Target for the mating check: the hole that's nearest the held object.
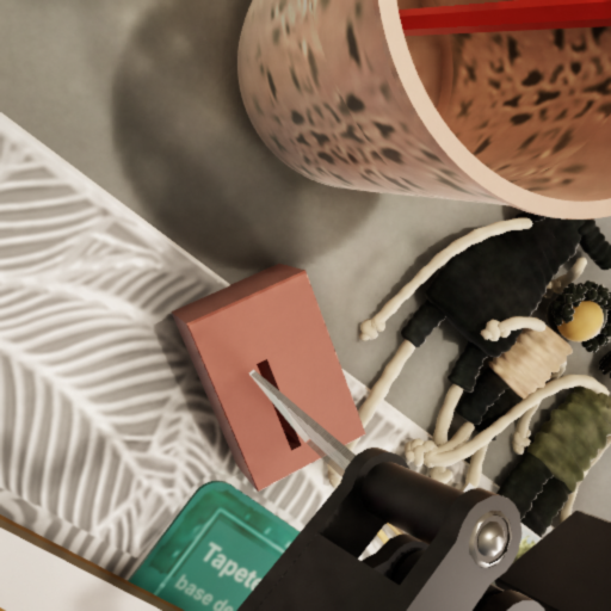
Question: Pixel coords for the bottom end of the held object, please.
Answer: (277, 404)
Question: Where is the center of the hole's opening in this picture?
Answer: (279, 405)
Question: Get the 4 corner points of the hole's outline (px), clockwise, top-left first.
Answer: (256, 364), (267, 359), (301, 445), (291, 450)
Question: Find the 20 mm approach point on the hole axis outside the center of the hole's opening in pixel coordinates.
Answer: (301, 423)
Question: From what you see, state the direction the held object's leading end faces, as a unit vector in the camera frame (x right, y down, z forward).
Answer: [-0.33, -0.14, 0.93]
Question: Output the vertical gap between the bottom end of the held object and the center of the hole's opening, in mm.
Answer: 2.7 mm
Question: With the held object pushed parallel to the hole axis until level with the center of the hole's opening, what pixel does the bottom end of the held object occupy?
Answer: (274, 402)
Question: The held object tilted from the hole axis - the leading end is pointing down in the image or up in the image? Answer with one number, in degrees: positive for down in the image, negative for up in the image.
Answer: -0.1
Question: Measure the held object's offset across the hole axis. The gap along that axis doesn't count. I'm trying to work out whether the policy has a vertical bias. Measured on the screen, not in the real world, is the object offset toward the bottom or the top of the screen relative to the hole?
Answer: Top
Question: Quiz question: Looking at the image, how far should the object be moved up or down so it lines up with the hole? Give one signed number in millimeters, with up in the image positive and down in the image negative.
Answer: -1.3 mm
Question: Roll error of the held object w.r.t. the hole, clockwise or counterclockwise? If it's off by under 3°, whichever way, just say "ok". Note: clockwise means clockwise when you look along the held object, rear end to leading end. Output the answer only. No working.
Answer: Counterclockwise
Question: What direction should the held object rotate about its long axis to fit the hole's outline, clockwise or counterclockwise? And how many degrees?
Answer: Clockwise, 15.9°
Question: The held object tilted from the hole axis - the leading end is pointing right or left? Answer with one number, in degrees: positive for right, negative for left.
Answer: +1.5
